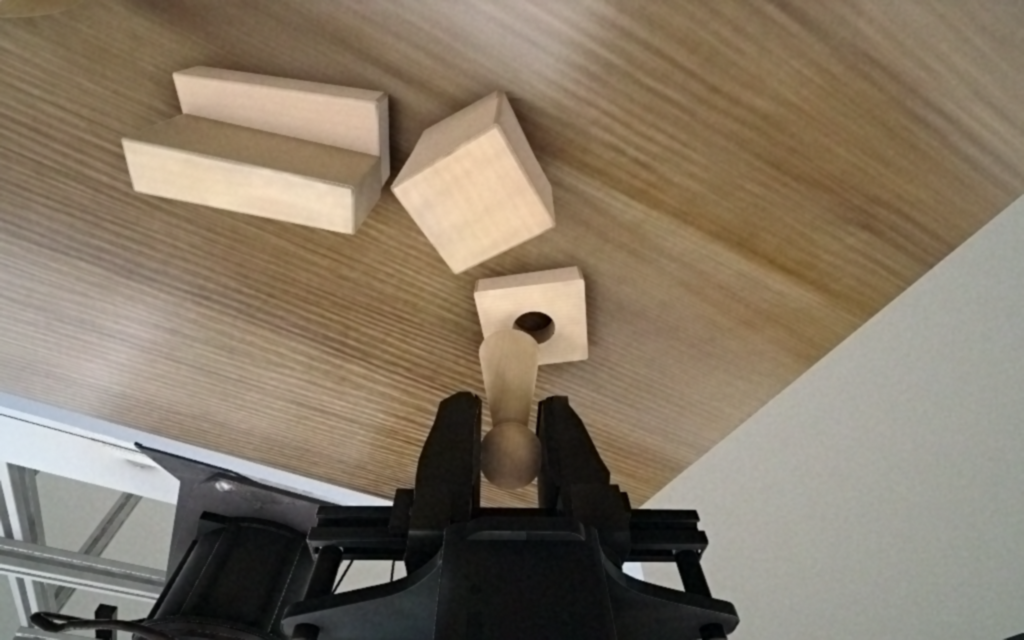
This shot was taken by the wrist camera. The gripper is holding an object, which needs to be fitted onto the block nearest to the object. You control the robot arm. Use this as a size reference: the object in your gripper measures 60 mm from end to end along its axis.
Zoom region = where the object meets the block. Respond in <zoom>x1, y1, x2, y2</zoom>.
<zoom>350, 210, 700, 560</zoom>
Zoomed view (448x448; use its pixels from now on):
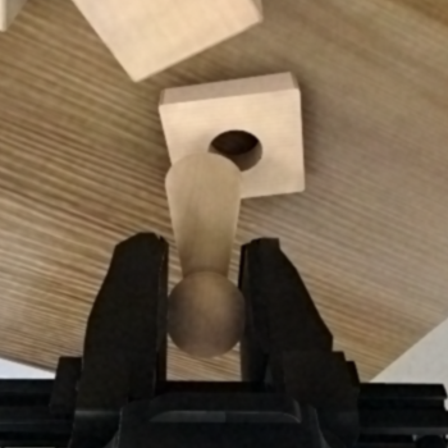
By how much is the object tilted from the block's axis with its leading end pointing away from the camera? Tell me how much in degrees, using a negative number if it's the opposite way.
0
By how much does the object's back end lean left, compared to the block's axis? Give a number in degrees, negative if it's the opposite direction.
-1
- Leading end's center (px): [204, 182]
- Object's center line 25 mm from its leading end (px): [204, 240]
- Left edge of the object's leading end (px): [165, 183]
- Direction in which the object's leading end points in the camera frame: [-0.01, -0.59, 0.81]
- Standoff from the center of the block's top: 16 mm
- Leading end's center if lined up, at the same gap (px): [237, 182]
